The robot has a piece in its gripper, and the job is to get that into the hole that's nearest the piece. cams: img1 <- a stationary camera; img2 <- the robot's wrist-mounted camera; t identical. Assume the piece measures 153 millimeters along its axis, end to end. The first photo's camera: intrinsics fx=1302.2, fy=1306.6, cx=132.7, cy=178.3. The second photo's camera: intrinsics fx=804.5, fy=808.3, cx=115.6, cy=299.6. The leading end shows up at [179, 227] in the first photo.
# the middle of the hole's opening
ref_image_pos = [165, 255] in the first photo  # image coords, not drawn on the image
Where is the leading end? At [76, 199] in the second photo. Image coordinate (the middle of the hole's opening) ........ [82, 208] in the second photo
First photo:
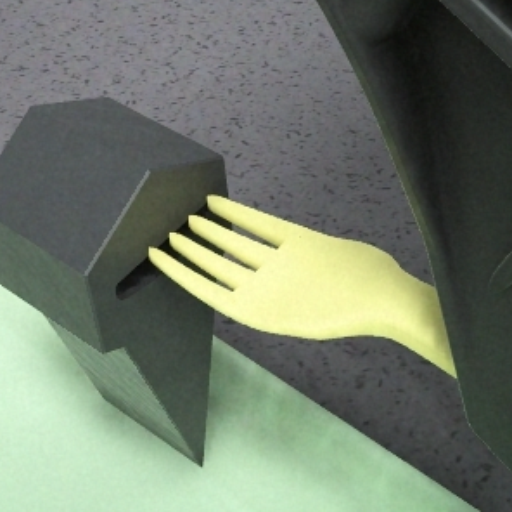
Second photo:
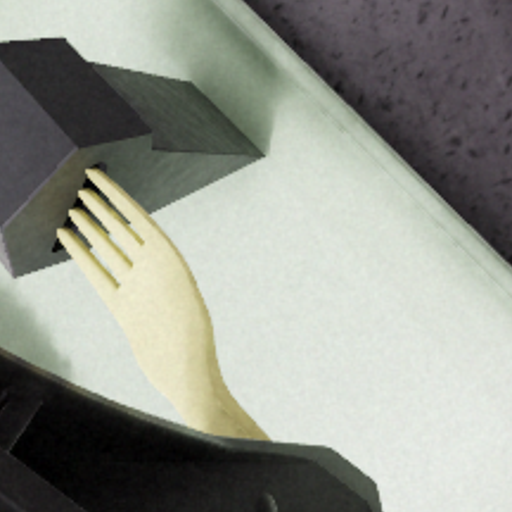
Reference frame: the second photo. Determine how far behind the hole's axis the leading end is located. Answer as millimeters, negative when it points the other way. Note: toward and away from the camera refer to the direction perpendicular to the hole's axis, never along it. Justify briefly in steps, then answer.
The second photo: leading end at [76, 199], hole at [82, 208]
The first photo: leading end at [179, 227], hole at [165, 255]
Let g be the gap along the axis, d the offset away from the second photo's camera, and s the offset to the right in the second photo
s ≈ 0.2 mm
In the second photo it looks -2.3 mm out along the axis: 0.9 g + 0.43 d = -2.3
In the first photo it looks -6.5 mm across the axis (down is positive): 0.96 d - 0.28 s = -6.5
Solving: g = 0.7 mm, d = -6.7 mm
So: -6.7

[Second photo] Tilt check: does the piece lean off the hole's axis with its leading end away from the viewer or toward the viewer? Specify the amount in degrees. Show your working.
If it were straight, the piece would be seen about 64° from end-on
It's seen about 64° from end-on
Its rear end leans 64 - 64 = 0°
So: 0°
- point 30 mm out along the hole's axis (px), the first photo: [279, 323]
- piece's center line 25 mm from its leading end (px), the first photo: [276, 281]
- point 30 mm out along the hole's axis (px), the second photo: [164, 303]
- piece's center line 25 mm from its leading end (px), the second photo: [146, 280]
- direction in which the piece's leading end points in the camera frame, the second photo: [-0.62, -0.72, 0.33]
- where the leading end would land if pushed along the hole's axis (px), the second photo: [74, 197]
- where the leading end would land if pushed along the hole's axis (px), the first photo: [177, 225]
